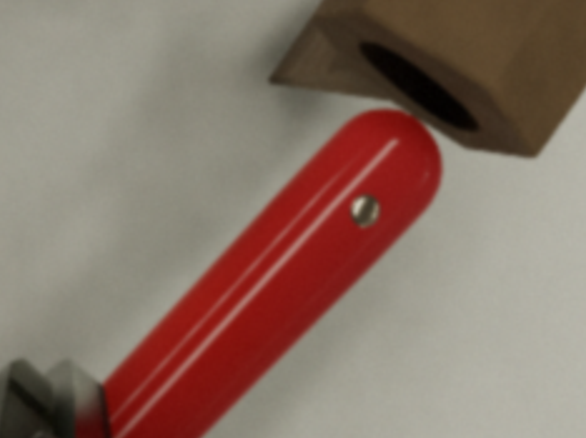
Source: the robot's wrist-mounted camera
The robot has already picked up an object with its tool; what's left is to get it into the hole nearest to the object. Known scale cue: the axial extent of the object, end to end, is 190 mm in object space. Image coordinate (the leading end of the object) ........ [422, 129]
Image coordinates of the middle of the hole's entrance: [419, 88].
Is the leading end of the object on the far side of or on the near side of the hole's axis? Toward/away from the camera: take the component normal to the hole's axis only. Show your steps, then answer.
Leading end at [422, 129], hole at [419, 88]
Gap along the axis ≈ 3.3 mm
Pushed straight in, it lands at [436, 109]
Its miss has a component of 8.8 px to the far side
Scale that way ≈ 1.79 px/mm
Offset = 8.8 / 1.79 = 4.9 mm
=> Far side
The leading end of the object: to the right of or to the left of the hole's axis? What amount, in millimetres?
3.8 mm right
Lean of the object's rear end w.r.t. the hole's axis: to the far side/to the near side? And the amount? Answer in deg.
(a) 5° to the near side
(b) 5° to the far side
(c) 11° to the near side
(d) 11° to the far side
c
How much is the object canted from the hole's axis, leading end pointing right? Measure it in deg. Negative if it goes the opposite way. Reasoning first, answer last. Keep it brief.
Leading end at [422, 129]
50 mm back along its center line: [184, 375]
If it were straight, that would be at [227, 407]
The difference has a component of 52.2 px left
At about 6.93 px/mm, that's 52.2 / 6.93 = 7.5 mm
Its rear end leans asin(7.5 / 50) = 9° that way, so its leading end points right
=> +9
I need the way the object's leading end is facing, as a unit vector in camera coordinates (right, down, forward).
[0.69, -0.71, 0.12]
